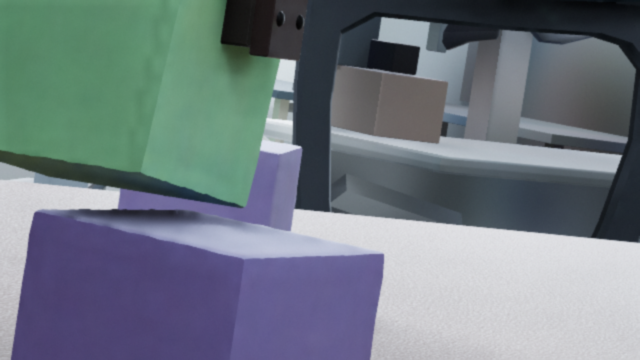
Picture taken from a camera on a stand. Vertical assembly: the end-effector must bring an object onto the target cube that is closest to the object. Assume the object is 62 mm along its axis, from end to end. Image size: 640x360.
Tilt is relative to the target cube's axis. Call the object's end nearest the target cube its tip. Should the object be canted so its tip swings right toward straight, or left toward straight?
Right

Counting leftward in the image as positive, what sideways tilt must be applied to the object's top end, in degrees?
3°

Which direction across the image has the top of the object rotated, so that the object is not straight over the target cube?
Right

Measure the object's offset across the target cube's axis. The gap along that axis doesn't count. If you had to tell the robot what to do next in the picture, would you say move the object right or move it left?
I'd say move it right.

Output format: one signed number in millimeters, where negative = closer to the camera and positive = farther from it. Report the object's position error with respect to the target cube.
17.7

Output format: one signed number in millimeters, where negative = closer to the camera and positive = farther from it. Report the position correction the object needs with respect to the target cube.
-17.7

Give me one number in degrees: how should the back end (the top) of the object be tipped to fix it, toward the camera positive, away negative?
+8°

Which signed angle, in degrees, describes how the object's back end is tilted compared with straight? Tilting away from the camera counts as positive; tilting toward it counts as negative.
+8°

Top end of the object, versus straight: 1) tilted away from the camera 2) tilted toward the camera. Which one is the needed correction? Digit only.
2
